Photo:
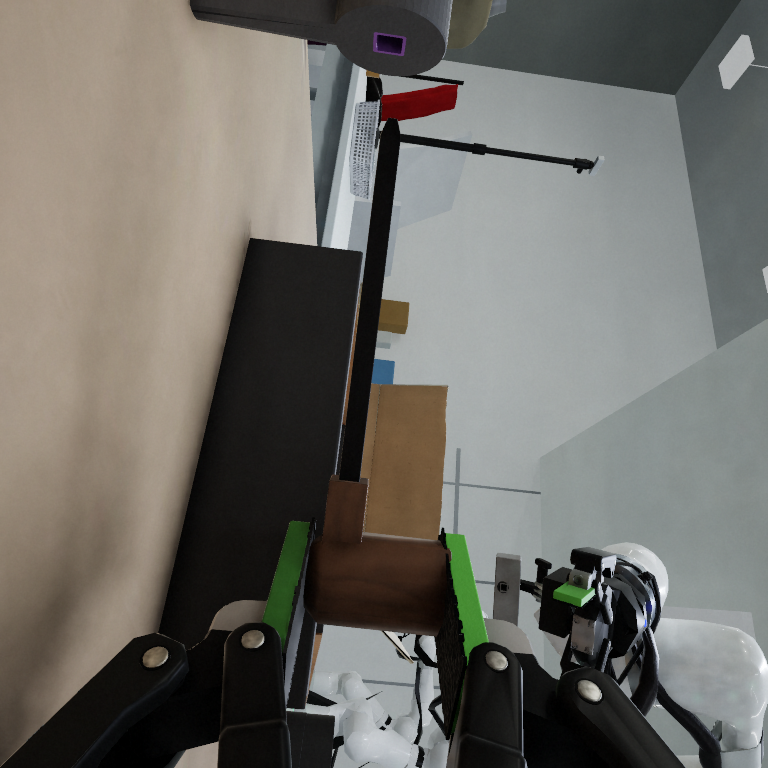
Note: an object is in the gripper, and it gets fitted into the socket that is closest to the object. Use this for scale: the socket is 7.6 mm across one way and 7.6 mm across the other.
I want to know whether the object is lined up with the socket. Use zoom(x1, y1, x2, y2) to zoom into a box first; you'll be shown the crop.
zoom(250, 0, 500, 250)
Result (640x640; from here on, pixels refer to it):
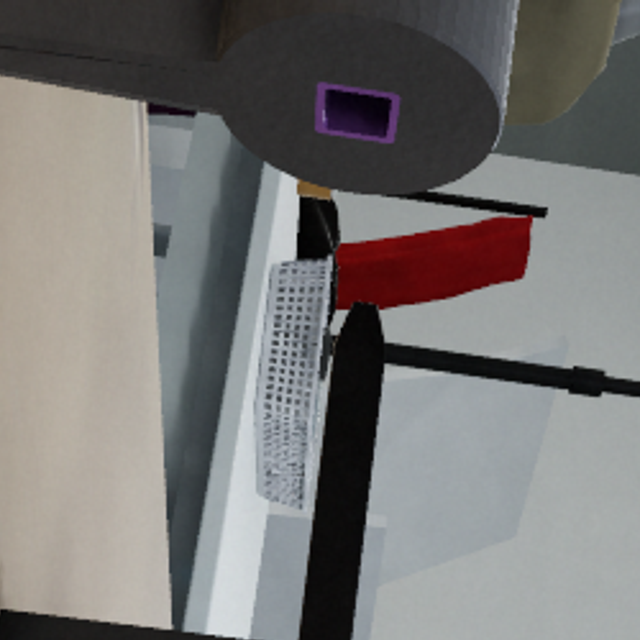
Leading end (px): [365, 307]
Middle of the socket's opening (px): [356, 113]
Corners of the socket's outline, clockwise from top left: [325, 88], [391, 98], [386, 138], [323, 128]
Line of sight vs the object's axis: 62°
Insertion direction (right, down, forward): [0.12, -0.99, -0.05]
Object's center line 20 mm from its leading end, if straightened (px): [344, 483]
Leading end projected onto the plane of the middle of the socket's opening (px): [389, 109]
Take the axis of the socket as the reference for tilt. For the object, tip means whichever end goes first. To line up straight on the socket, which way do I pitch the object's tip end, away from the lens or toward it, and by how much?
Toward the lens, 4°
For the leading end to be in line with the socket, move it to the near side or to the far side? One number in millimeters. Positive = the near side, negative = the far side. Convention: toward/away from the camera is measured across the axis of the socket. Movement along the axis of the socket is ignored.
-1.7
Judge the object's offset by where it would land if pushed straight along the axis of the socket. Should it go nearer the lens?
No
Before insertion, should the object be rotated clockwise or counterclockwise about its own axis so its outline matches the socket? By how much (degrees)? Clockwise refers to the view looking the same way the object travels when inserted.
Clockwise, 2°
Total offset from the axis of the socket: 4.0 mm
